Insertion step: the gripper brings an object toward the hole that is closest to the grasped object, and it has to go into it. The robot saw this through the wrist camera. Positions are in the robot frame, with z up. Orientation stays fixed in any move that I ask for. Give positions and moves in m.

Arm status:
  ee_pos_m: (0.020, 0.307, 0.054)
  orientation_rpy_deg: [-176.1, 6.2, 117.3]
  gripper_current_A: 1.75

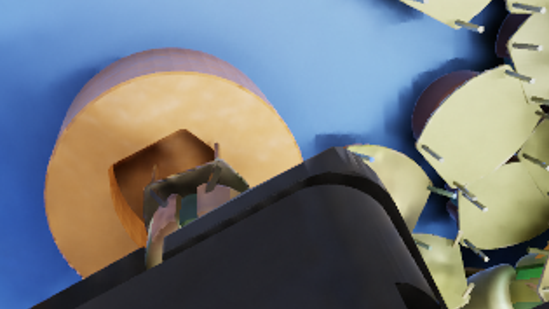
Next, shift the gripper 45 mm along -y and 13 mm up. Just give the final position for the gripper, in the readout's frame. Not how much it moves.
(0.020, 0.262, 0.067)
